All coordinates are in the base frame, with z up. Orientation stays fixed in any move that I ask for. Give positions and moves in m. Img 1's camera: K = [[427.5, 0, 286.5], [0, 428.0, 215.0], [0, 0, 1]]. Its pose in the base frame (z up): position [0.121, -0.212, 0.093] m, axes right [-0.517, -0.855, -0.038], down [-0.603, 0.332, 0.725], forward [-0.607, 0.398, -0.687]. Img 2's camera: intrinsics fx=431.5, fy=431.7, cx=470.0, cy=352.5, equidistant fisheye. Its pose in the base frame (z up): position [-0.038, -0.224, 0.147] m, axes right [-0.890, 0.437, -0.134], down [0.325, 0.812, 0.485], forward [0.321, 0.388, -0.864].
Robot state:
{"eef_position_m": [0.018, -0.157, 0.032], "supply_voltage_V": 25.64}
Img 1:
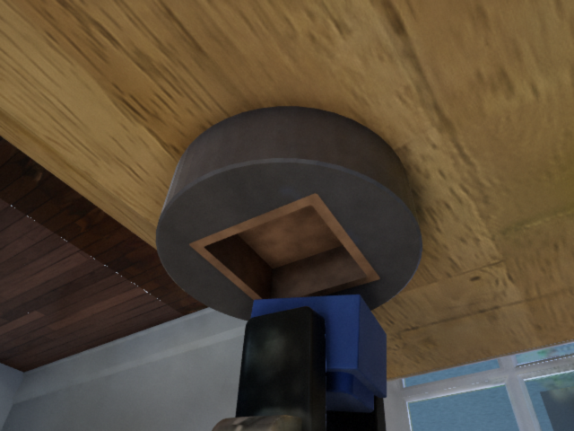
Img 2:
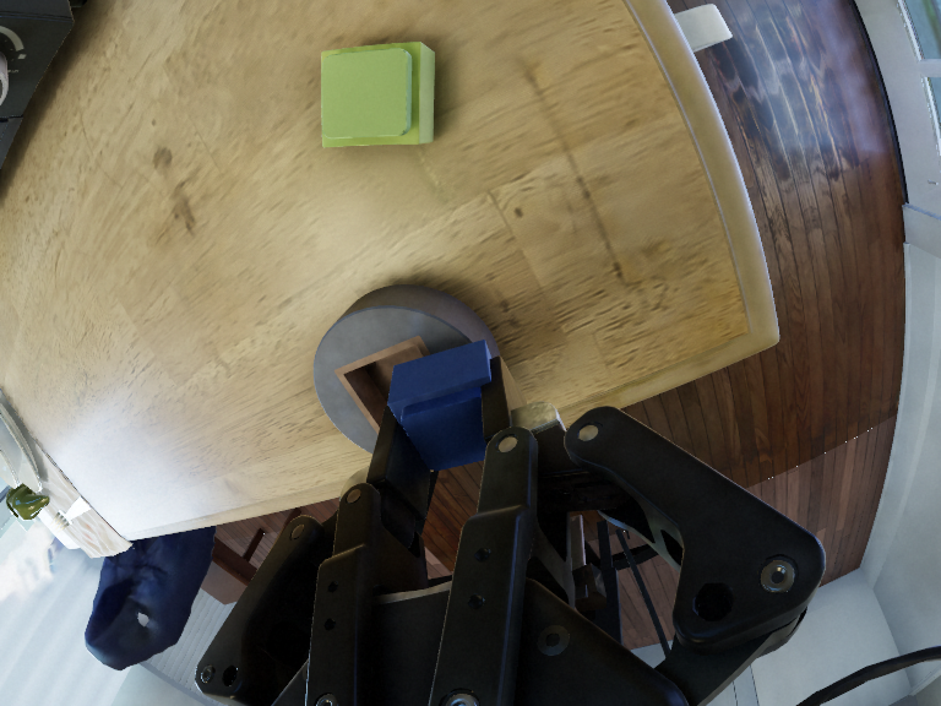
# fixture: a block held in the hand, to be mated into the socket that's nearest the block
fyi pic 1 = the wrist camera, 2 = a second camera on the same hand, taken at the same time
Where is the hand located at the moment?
[0.018, -0.157, 0.032]

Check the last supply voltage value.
25.64 V

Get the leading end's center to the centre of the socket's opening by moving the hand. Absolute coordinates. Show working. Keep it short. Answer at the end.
Now at [0.018, -0.157, 0.032]
Move by [0.023, -0.001, -0.005]
x: 0.018 + 0.023 = 0.041
y: -0.157 - 0.001 = -0.158
z: 0.032 - 0.005 = 0.027
So: [0.041, -0.158, 0.027]

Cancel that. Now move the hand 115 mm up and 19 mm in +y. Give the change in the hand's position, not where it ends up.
[0.000, 0.019, 0.115]
